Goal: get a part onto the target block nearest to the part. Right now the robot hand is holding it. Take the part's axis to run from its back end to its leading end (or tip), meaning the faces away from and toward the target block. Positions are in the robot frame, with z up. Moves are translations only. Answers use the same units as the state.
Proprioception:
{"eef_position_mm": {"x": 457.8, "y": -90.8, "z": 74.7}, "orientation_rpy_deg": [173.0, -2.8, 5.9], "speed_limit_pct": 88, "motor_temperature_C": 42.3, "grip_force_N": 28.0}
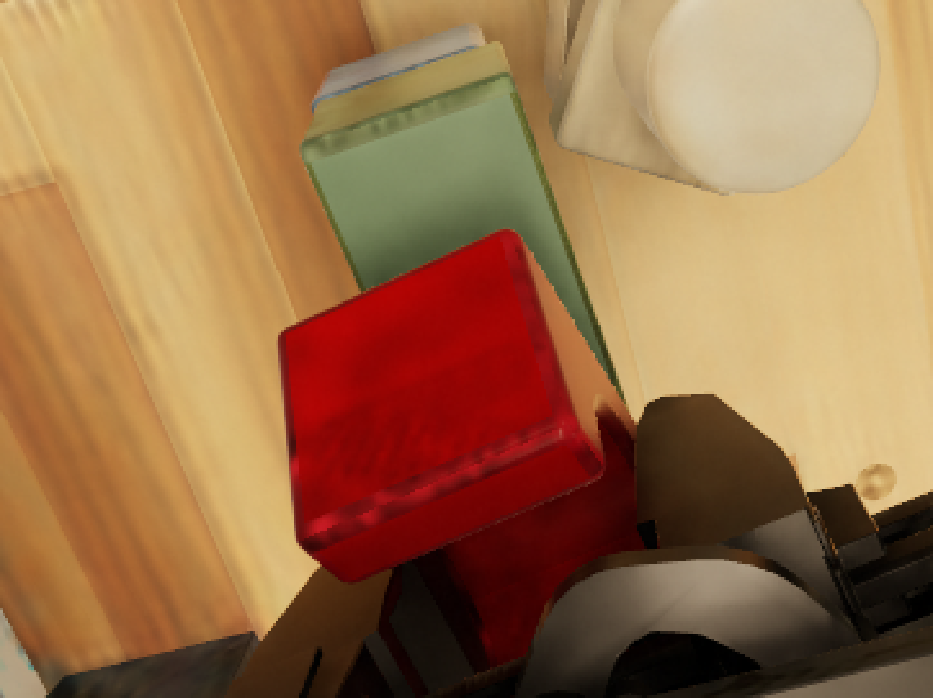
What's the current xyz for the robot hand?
{"x": 457.8, "y": -90.8, "z": 74.7}
